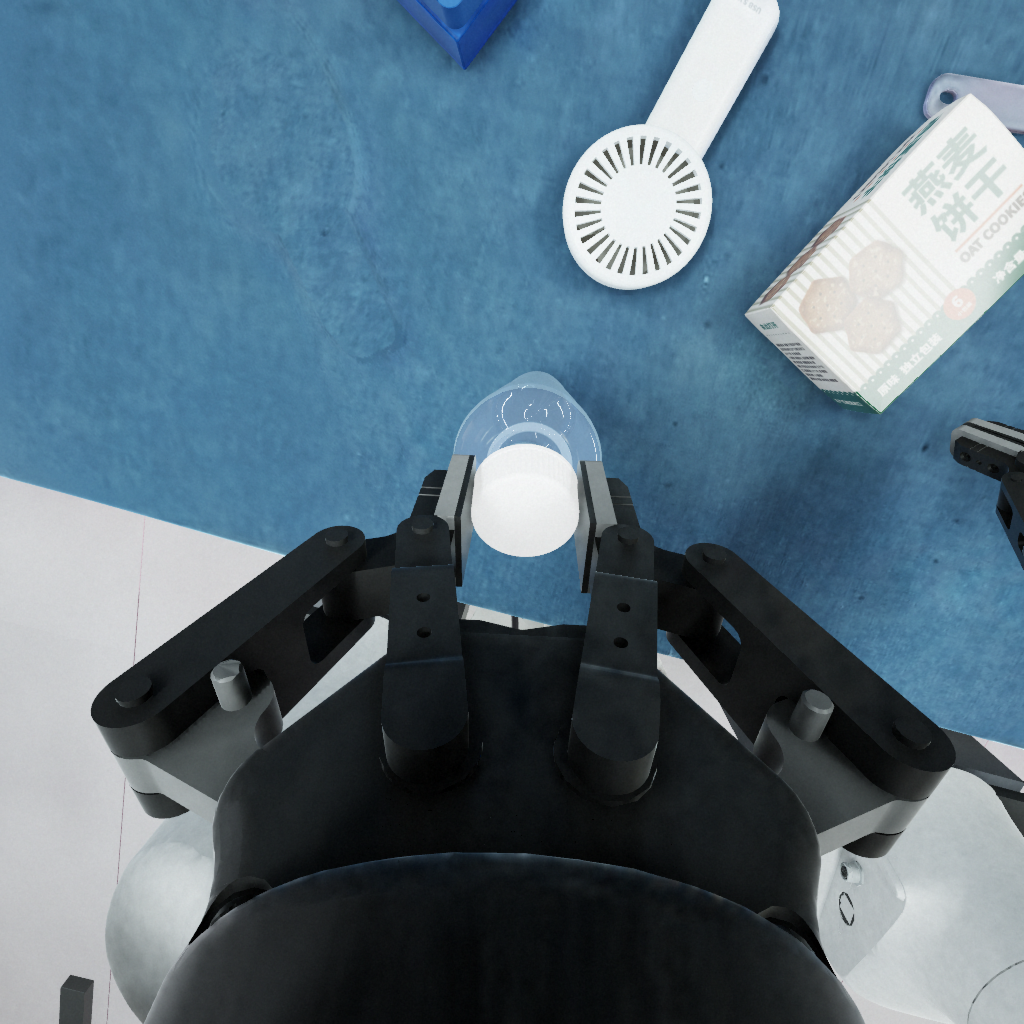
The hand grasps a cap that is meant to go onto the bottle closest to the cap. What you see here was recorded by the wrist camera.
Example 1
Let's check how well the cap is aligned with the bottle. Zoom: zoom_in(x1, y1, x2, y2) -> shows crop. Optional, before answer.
zoom_in(430, 360, 640, 570)
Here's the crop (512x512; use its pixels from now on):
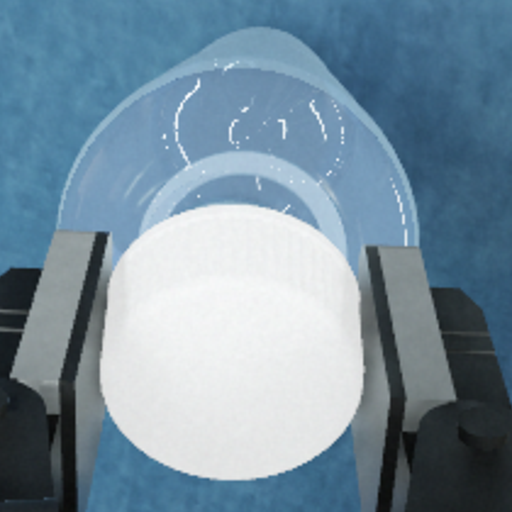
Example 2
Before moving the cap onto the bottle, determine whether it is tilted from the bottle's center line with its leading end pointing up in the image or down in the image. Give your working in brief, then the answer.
Leading end at (232, 312)
10 mm back along its center line: (231, 362)
If it were straight, that would be at (230, 331)
The difference has a component of 32.7 px down in the image
At about 8.15 px/mm, that's 32.7 / 8.15 = 4.0 mm
Its tail end leans asin(4.0 / 10) = 24° that way, so its leading end points up in the image
So: up
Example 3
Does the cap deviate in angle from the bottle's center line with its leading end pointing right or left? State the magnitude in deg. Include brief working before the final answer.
Leading end at (232, 312)
10 mm back along its center line: (231, 362)
If it were straight, that would be at (230, 331)
The difference has a component of 1.6 px right
At about 8.41 px/mm, that's 1.6 / 8.41 = 0.2 mm
Its tail end leans asin(0.2 / 10) = 1° that way, so its leading end points left
So: left, 1°
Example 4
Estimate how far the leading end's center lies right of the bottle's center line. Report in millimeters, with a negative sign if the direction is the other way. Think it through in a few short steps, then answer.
Leading end at (232, 312), bottle at (241, 259)
Gap along the axis ≈ 34.0 mm
Pushed straight on, it lands at (239, 262)
Its miss has a component of 1.7 px left
Scale that way ≈ 6.7 px/mm
Offset = 1.7 / 6.7 = 0.3 mm
So: -0.3
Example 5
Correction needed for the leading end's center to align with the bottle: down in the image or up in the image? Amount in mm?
up, 0.5 mm
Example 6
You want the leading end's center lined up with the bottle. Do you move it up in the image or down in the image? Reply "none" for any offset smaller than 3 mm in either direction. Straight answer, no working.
none
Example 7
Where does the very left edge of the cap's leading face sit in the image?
(105, 312)
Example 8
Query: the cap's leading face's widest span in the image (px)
255 px
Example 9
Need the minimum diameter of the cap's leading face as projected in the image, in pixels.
205 px
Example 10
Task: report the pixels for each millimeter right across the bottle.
6.7
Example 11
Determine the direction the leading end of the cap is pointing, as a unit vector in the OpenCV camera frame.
[0.03, -0.63, 0.78]
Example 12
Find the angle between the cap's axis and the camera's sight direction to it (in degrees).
37°
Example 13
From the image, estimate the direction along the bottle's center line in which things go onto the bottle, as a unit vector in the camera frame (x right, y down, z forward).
[0.05, -0.26, 0.96]
